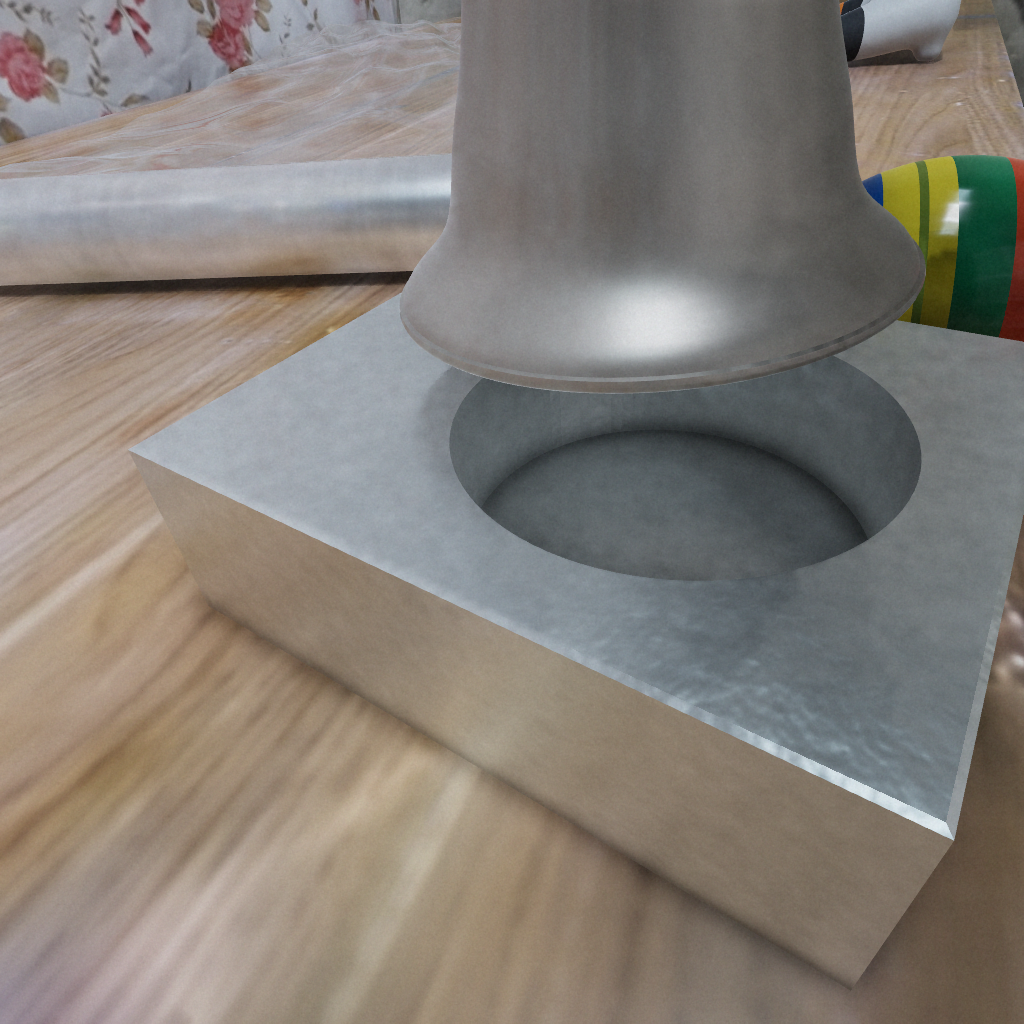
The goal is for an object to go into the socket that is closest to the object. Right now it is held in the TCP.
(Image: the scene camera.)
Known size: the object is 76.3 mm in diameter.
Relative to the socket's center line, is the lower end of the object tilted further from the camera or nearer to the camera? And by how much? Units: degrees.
1 degree nearer
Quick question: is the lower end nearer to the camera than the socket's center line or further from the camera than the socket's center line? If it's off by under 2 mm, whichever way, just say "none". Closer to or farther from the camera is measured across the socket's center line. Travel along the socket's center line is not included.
Further
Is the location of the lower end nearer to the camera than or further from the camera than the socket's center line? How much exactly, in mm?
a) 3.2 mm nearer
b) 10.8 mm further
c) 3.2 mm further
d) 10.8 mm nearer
c
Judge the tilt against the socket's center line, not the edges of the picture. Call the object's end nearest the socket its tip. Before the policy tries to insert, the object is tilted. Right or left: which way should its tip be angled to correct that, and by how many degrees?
Left, 4 degrees
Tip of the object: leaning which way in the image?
Right
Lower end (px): x=644, y=275
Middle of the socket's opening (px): x=671, y=420
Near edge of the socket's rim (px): x=667, y=579
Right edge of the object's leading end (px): x=916, y=258
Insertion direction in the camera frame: [0.08, 0.77, 0.64]
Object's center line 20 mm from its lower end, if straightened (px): x=650, y=132
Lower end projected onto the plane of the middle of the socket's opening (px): x=638, y=409
